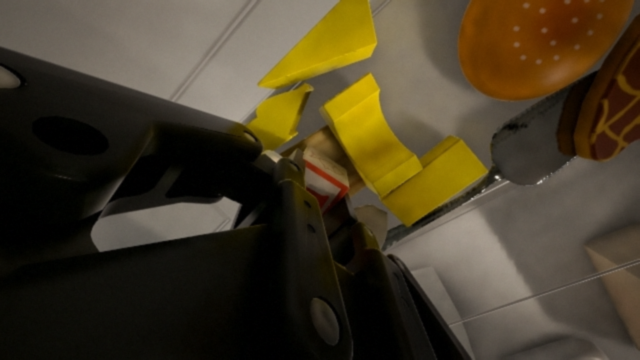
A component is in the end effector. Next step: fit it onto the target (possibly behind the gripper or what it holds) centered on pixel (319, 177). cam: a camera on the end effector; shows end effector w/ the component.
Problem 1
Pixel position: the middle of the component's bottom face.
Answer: [315, 174]

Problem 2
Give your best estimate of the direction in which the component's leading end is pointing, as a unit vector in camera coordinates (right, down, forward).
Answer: [0.05, -0.36, 0.93]

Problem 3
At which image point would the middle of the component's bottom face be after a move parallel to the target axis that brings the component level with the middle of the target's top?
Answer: [316, 173]

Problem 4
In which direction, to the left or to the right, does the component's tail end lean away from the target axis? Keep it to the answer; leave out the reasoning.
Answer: Right

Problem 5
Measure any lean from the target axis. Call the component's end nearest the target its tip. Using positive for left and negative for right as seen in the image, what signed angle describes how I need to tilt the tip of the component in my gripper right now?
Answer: -4°

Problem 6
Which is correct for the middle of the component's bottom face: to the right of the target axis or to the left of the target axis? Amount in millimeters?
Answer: Left, 2.9 mm

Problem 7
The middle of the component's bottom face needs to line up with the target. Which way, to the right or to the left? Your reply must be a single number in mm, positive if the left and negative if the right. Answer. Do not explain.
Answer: -2.9

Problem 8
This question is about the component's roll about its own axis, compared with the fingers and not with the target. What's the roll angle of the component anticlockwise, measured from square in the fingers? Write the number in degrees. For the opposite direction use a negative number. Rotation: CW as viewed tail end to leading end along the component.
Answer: 10

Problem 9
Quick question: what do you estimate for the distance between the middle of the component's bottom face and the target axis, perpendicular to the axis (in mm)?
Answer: 3.5 mm
